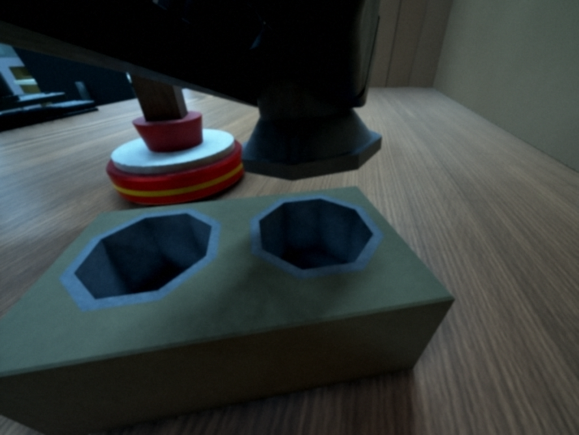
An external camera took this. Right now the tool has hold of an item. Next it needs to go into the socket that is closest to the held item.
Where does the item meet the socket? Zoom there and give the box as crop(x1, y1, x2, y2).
crop(190, 0, 540, 350)
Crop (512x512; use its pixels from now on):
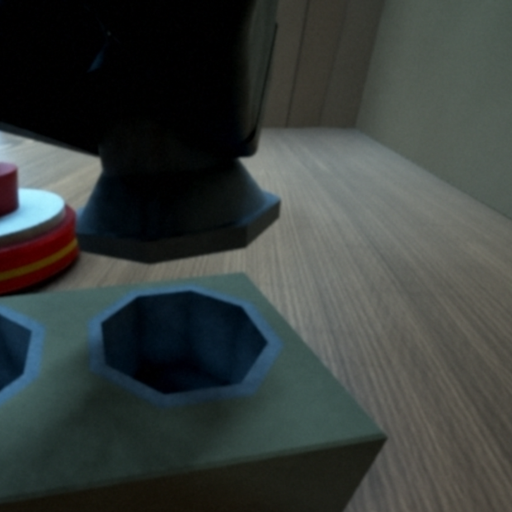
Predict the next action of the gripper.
Tilt the item's back end 5° right and 2° closer to the camera, pivoting on its bottom. Shift the item 2.3 mm right. Then slide it straight in.
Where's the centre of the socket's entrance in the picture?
[180, 332]
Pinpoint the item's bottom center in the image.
[172, 223]
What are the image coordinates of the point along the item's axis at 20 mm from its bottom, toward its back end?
[163, 106]
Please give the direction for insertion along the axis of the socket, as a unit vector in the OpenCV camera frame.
[0.03, 0.82, 0.57]
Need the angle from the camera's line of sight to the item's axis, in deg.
73°
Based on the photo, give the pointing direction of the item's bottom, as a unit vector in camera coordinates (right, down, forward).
[0.12, 0.84, 0.53]
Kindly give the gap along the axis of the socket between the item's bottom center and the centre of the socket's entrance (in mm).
26.8 mm
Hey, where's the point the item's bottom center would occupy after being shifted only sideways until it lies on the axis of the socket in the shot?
[183, 224]
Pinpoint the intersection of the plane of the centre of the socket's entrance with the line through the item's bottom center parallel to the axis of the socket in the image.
[170, 331]
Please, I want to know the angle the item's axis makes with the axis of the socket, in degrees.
6°
